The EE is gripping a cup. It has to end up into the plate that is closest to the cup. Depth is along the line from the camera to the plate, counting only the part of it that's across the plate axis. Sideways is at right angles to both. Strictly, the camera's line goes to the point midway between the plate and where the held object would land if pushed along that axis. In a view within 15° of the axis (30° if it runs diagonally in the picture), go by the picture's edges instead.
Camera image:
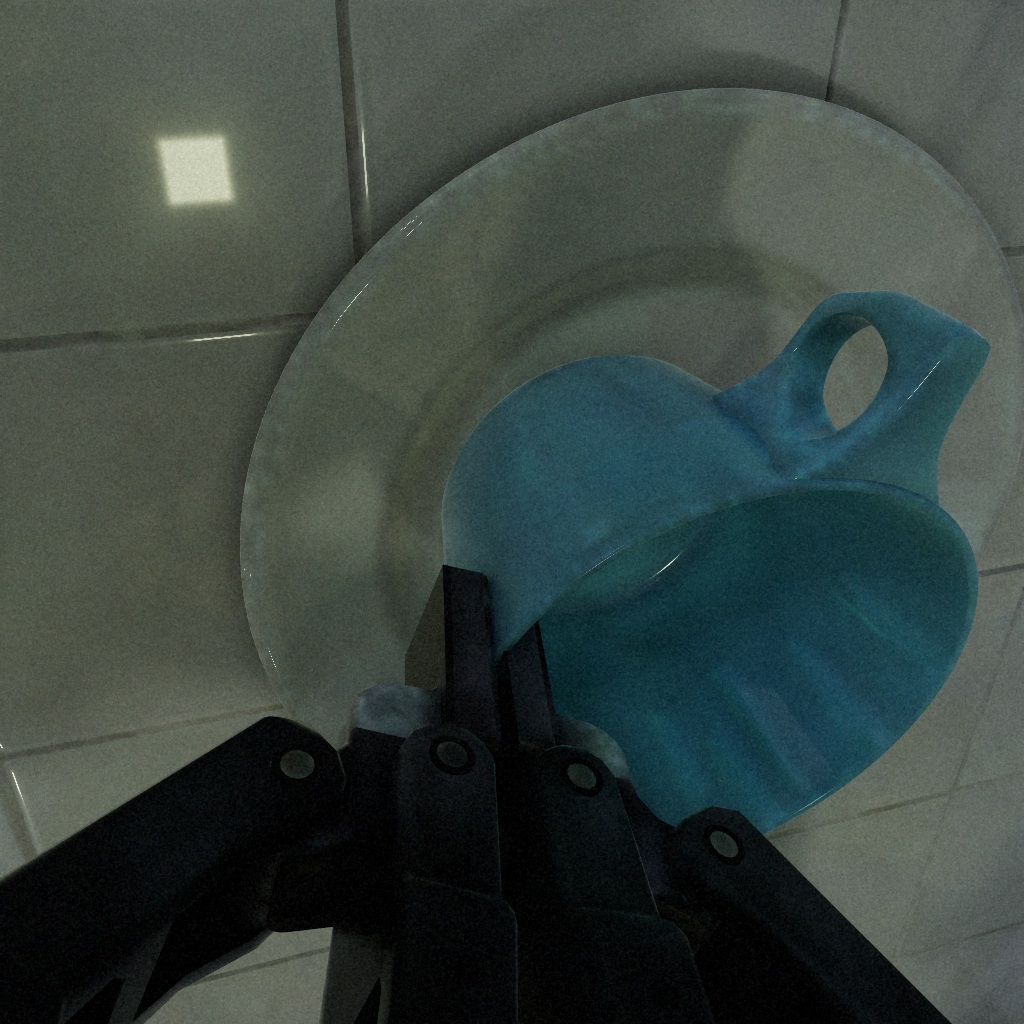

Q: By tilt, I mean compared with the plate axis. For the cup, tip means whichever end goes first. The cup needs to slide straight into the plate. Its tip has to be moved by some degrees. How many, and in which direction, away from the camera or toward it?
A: 6 degrees, away from the camera.
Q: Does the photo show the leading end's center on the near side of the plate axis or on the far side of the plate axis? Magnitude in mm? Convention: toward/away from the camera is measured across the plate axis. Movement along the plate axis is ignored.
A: near side, 38.3 mm
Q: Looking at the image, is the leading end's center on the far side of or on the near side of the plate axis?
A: near side
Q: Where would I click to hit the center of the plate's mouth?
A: (669, 534)
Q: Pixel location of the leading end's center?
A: (589, 487)
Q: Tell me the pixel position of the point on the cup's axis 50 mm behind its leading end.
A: (690, 645)
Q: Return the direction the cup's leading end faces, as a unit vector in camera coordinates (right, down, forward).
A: [-0.31, -0.59, 0.75]
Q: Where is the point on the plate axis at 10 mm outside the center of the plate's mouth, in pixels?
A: (686, 555)
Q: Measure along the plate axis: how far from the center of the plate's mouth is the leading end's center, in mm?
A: 15.1 mm
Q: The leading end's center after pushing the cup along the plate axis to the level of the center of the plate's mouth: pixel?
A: (566, 456)
